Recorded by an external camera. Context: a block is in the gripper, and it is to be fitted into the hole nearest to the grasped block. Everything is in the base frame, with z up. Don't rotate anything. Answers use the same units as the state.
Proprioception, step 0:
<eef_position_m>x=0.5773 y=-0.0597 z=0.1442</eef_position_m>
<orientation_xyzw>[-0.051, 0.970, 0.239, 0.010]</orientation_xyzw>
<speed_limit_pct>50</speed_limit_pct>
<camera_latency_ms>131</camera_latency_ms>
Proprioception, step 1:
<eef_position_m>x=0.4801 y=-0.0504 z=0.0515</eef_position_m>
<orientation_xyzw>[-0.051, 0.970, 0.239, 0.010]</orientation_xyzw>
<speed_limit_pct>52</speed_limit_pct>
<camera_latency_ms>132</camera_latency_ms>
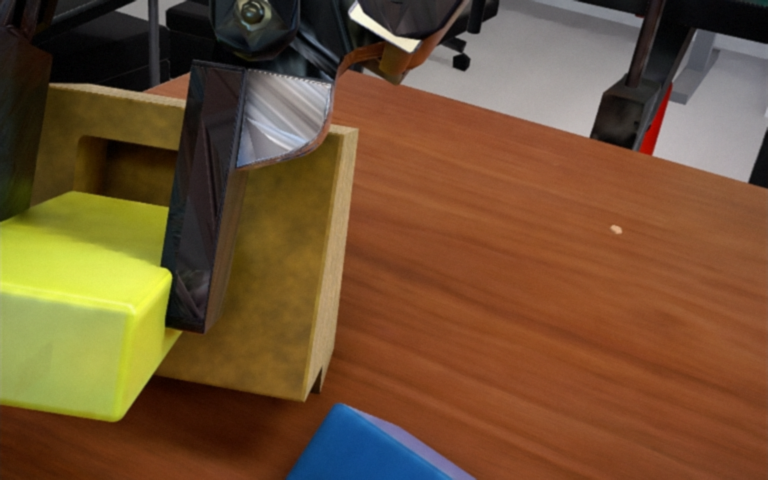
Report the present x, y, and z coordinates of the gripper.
x=0.4801 y=-0.0504 z=0.0515
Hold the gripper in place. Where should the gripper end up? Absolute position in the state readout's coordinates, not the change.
x=0.4801 y=-0.0504 z=0.0515
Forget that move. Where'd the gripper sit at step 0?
x=0.5773 y=-0.0597 z=0.1442
